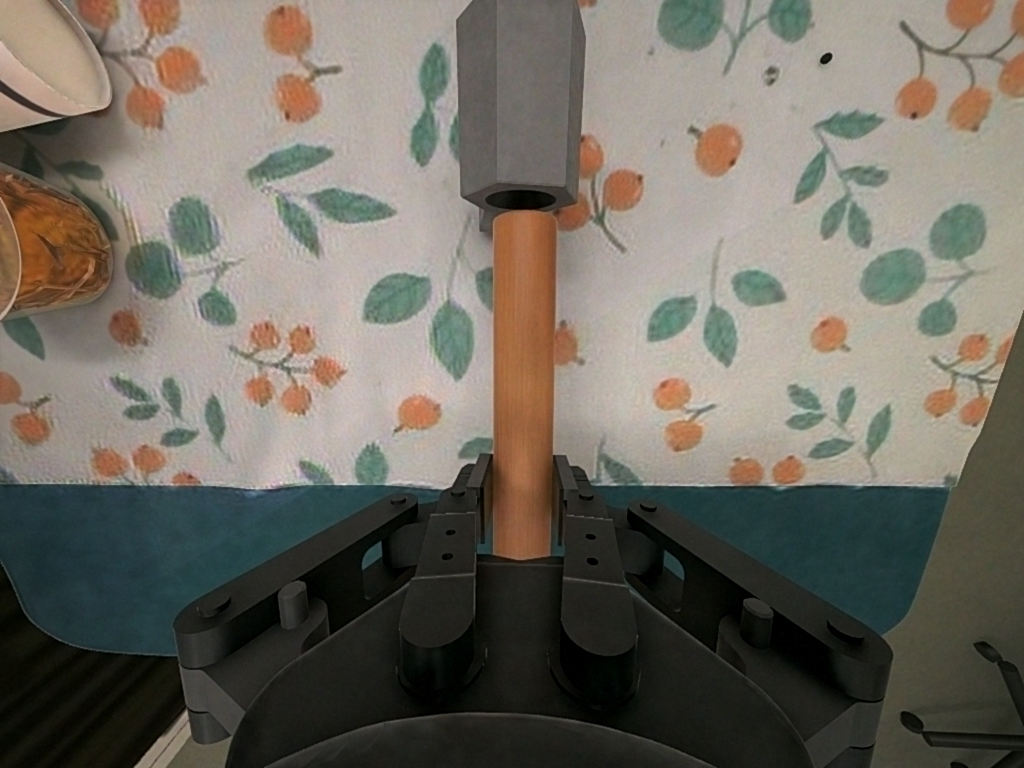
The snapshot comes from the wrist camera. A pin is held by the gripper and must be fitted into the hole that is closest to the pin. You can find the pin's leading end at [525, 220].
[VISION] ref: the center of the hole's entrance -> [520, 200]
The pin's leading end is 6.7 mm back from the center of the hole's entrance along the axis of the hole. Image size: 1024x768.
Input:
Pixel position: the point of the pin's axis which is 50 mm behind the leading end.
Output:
[523, 347]
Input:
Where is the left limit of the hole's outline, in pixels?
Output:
[484, 200]
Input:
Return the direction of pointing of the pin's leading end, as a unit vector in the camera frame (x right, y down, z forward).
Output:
[0.01, -0.99, -0.16]
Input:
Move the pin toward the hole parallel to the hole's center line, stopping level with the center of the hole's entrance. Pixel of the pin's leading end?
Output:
[525, 201]
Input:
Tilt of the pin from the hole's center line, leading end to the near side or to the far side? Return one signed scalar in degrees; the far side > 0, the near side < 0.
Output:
5
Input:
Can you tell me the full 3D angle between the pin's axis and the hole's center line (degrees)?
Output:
5°
